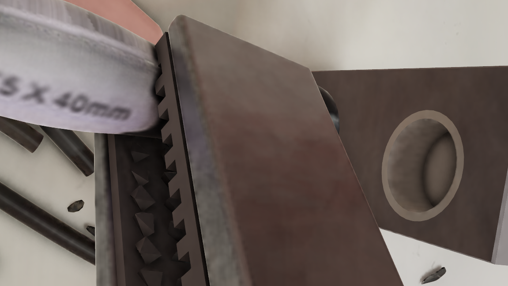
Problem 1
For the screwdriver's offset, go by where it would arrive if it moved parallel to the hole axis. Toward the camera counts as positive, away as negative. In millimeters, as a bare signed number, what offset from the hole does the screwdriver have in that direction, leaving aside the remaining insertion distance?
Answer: 4.2
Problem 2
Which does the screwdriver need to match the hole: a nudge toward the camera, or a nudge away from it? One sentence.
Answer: It needs a nudge away from the camera.
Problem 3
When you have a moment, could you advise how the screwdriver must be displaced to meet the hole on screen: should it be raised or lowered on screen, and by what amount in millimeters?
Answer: Lowered, 0.8 mm
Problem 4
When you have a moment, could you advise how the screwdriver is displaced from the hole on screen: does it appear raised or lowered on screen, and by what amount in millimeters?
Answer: Raised, 0.8 mm
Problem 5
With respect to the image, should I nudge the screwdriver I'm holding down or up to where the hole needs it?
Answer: down
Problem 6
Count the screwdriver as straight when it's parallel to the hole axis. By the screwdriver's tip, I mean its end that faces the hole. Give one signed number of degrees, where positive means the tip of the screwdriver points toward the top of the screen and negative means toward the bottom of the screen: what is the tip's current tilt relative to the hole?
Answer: -3
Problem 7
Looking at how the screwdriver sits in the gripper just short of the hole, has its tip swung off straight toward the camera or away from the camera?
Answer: Its tip has swung 8° away from the camera.
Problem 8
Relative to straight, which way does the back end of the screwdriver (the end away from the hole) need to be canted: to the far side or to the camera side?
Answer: Far side
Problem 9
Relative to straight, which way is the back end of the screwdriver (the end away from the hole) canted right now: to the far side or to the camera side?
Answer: Camera side
